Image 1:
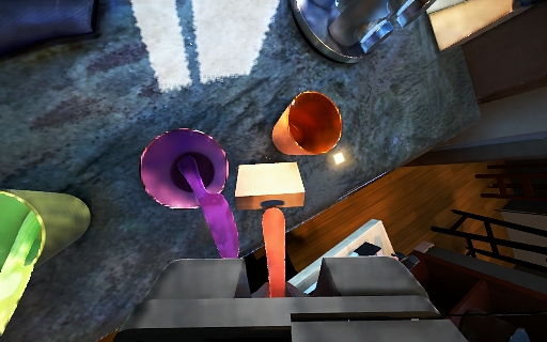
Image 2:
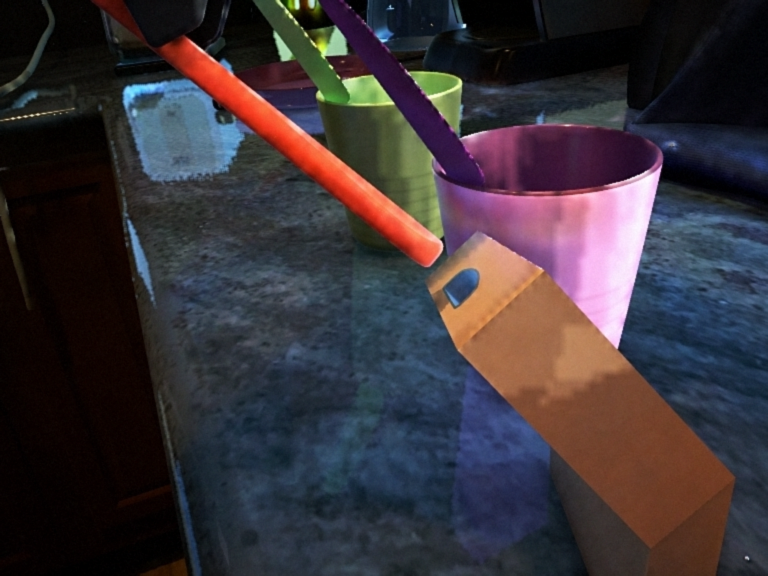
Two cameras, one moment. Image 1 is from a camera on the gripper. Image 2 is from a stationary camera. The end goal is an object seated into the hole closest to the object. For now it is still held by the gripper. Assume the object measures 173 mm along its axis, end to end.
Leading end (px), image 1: [273, 209]
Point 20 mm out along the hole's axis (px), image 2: [403, 222]
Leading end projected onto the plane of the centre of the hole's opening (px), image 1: [272, 202]
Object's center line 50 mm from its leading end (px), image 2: [263, 118]
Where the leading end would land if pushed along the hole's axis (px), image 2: [462, 284]
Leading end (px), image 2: [436, 257]
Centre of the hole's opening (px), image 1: [272, 202]
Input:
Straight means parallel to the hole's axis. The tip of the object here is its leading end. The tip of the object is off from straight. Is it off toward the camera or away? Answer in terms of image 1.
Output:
toward
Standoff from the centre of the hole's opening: 0.009 m
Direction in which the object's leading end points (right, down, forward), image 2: [0.78, 0.61, 0.12]
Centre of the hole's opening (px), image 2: [462, 284]
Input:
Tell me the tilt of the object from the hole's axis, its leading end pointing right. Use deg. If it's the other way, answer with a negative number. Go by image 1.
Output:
0
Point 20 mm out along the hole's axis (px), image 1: [273, 217]
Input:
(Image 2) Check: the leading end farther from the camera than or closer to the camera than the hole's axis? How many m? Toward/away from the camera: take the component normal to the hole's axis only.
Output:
0.000 m
